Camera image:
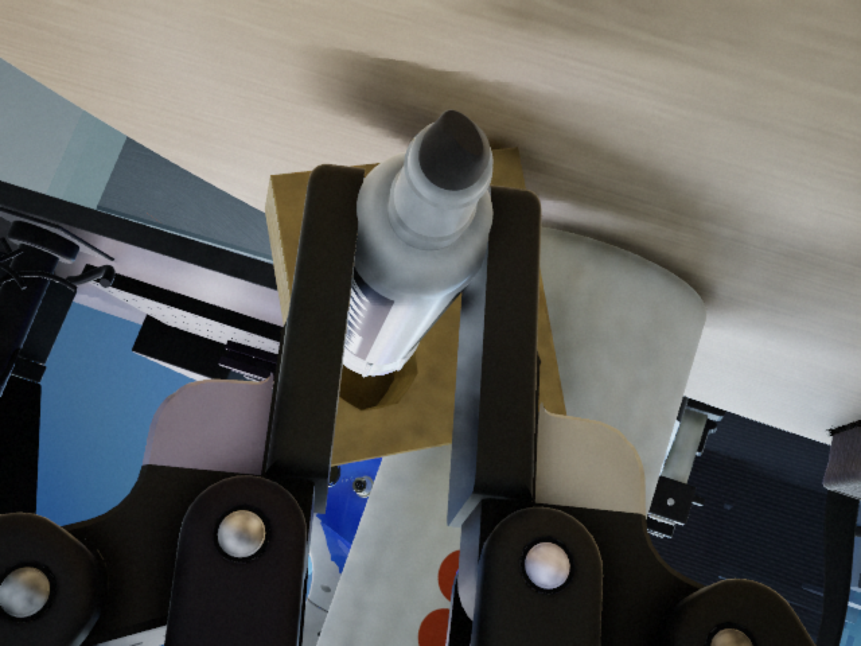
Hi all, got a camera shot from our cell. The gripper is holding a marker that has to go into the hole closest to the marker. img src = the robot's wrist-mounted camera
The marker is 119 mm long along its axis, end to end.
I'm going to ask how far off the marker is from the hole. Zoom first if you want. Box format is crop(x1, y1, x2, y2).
crop(190, 210, 470, 490)
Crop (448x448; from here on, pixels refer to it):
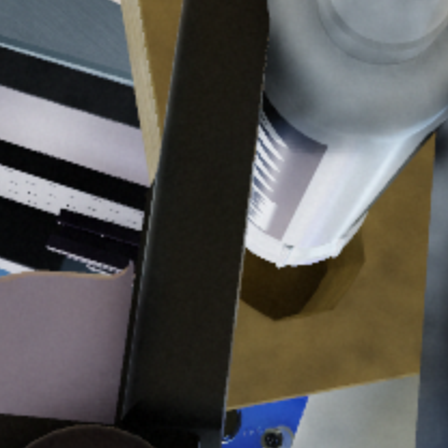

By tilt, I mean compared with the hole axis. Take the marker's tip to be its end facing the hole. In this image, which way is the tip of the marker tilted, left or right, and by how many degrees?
Right, 4.7 degrees

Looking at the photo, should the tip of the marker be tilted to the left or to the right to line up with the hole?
To the left.

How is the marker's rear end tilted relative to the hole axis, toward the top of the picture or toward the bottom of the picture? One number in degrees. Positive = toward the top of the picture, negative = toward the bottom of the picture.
+2.8

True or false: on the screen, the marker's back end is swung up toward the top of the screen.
True

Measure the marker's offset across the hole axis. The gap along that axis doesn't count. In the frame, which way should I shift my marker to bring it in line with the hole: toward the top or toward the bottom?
bottom

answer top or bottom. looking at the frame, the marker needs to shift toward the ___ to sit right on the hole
bottom
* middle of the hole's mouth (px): (290, 245)
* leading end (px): (293, 193)
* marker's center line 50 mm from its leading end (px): (328, 120)
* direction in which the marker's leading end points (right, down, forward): [-0.13, 0.15, 0.98]

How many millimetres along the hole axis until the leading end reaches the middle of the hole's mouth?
Unclear when looking along the axis: about 16 to 40 mm. A look from the side would settle it.
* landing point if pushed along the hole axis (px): (259, 215)
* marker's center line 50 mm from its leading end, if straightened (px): (370, 145)
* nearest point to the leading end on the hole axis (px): (331, 228)
